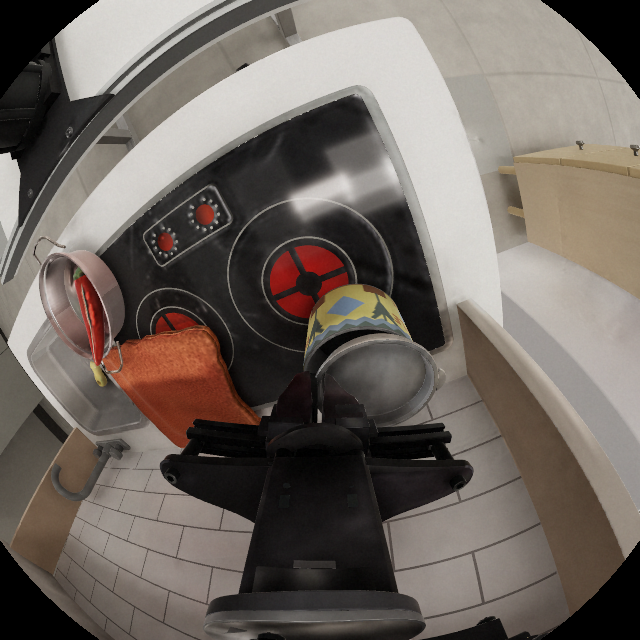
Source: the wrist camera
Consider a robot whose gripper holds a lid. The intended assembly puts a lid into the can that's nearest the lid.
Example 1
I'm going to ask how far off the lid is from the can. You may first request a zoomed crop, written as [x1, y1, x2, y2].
[270, 280, 490, 500]
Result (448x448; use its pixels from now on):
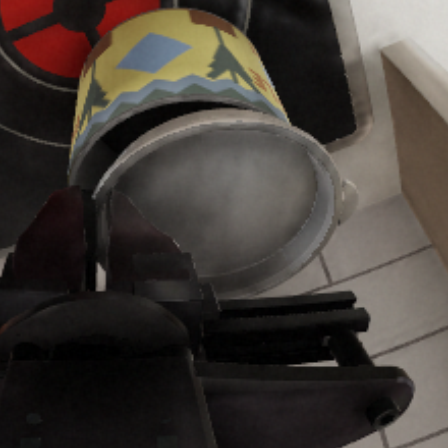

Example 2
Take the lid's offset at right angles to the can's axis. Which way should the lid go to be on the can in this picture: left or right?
left

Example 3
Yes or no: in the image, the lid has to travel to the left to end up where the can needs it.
Yes

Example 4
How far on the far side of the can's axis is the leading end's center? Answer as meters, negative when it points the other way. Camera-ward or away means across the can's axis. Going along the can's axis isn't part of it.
+0.0023

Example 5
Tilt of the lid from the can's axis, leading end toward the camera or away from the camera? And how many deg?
0 degrees

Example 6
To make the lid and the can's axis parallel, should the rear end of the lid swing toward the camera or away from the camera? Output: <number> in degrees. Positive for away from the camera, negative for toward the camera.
0
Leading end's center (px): (213, 201)
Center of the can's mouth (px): (188, 198)
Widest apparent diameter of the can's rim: 226 px
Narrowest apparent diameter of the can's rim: 167 px
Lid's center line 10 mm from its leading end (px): (218, 229)
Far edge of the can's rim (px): (201, 270)
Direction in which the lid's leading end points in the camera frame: [0.01, -0.50, 0.87]

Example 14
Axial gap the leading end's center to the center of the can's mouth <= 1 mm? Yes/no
Yes
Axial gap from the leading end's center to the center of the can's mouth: 0.0006 m
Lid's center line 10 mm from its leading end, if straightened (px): (218, 229)
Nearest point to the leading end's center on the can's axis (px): (188, 199)
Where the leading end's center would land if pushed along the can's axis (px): (212, 200)
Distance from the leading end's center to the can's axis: 0.0065 m
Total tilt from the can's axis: 1 degree
